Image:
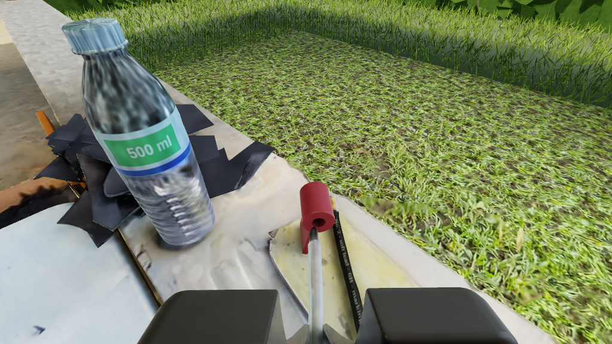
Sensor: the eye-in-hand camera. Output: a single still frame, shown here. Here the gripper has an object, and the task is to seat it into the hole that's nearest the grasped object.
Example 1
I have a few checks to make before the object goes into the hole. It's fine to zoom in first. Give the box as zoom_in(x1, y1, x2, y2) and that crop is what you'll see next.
zoom_in(250, 180, 350, 280)
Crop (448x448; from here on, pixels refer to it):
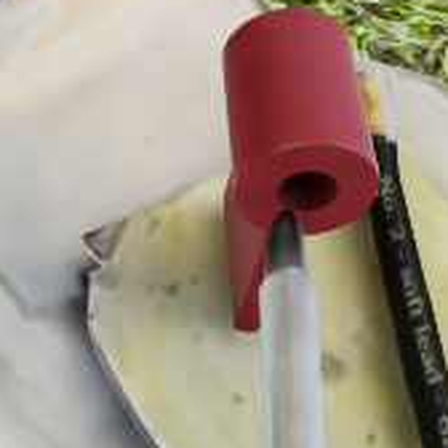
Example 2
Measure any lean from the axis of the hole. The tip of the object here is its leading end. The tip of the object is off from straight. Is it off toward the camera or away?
away
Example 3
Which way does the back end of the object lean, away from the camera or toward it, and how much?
Toward the camera, 18 degrees.
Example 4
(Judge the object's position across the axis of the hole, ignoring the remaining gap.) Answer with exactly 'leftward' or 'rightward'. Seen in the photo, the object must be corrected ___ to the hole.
rightward
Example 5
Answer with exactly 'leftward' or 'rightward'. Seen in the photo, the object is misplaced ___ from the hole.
leftward
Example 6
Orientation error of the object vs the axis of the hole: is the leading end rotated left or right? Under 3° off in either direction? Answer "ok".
right
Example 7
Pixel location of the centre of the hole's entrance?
(307, 191)
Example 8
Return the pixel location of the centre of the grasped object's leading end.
(286, 215)
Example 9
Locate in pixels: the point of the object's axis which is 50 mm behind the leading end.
(288, 407)
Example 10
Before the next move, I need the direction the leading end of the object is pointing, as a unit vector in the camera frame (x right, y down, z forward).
[0.02, -0.41, 0.91]
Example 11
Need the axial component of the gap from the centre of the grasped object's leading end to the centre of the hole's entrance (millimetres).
5.1 mm
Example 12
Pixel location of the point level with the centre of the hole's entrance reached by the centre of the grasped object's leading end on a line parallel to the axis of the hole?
(283, 194)
